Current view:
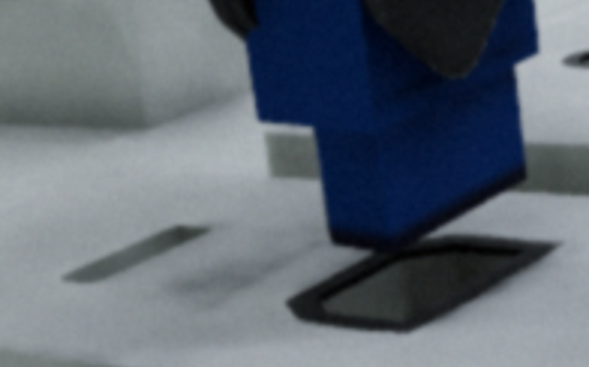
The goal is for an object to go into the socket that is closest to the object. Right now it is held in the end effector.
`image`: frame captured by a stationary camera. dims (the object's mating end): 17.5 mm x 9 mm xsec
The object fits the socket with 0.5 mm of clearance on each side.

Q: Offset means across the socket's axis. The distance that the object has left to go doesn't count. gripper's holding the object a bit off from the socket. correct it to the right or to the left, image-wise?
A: to the left
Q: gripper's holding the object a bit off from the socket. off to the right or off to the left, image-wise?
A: to the right
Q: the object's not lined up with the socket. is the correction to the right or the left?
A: to the left
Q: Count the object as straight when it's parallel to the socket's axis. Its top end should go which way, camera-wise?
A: Away from the camera.
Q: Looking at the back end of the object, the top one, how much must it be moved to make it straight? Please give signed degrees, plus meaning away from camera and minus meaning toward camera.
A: +4°
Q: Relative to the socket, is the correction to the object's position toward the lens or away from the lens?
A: Toward the lens
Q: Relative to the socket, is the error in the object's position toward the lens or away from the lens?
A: Away from the lens
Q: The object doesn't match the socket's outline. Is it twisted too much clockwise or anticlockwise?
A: clockwise
